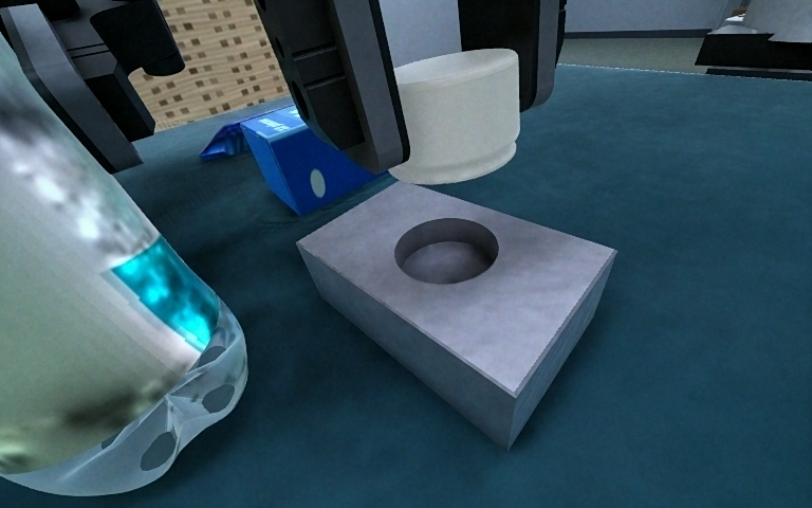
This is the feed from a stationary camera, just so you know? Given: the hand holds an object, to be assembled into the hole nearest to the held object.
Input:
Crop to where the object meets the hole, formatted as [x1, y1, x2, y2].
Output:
[250, 0, 640, 390]
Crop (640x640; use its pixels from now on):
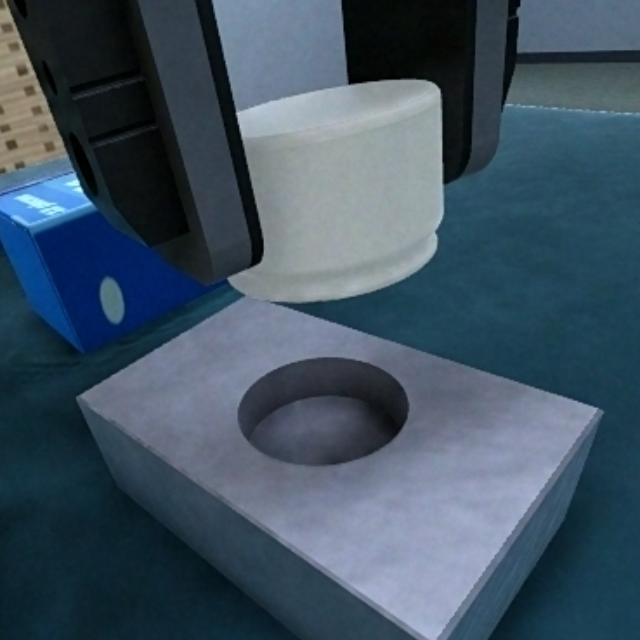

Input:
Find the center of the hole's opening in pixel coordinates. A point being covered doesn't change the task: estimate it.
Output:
(320, 404)

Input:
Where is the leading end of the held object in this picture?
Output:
(327, 255)

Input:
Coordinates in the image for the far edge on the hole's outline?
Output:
(318, 357)

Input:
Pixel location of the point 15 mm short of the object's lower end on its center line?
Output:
(315, 141)

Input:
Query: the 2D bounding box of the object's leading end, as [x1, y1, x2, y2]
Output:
[227, 217, 437, 304]

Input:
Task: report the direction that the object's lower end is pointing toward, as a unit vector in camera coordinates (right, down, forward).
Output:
[0.19, 0.77, 0.60]

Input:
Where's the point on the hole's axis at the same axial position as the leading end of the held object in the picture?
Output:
(306, 240)

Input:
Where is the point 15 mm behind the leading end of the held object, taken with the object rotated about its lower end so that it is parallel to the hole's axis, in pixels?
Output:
(320, 141)

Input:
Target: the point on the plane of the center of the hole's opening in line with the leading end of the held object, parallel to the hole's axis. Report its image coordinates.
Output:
(338, 426)

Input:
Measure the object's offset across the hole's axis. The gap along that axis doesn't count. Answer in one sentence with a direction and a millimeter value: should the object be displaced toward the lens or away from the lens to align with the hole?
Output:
It should be displaced 6.6 mm away from the lens.

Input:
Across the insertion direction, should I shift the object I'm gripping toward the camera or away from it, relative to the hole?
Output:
I should shift it away from the camera.

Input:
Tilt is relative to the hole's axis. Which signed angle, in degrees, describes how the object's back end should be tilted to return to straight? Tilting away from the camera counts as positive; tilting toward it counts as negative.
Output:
-2°

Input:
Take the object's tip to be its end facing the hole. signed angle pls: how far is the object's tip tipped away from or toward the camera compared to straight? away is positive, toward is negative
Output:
-2°

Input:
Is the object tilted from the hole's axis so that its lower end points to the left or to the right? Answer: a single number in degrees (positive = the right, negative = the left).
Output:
3

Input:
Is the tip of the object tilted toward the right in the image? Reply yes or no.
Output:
yes

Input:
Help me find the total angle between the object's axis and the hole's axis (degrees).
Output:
3°
